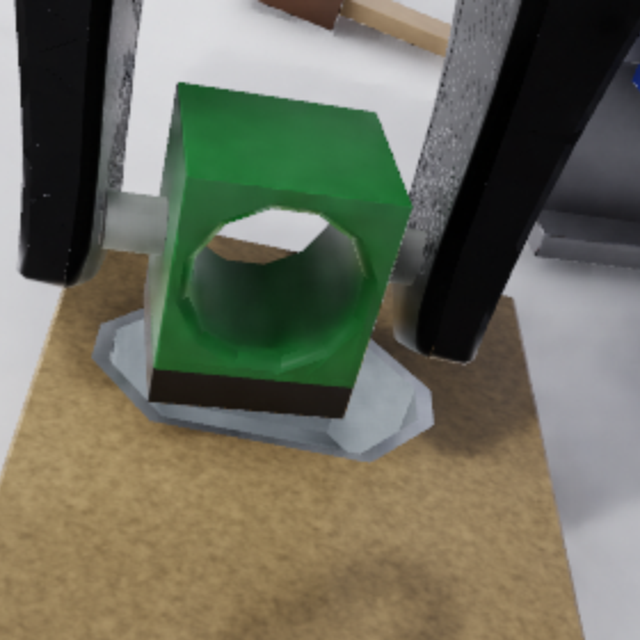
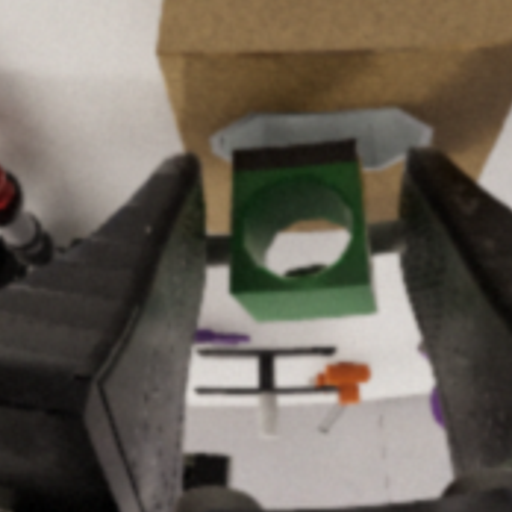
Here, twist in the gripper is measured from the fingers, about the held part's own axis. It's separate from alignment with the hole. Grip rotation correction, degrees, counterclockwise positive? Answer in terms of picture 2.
-9.0°

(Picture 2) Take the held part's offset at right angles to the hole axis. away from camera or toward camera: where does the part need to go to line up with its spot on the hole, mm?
toward camera, 2.3 mm

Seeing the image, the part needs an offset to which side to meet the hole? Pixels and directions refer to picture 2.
The right

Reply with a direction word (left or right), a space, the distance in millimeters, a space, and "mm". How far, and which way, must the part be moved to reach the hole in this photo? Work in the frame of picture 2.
right 4.0 mm

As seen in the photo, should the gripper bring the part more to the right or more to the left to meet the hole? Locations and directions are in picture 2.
It should bring it more to the right.
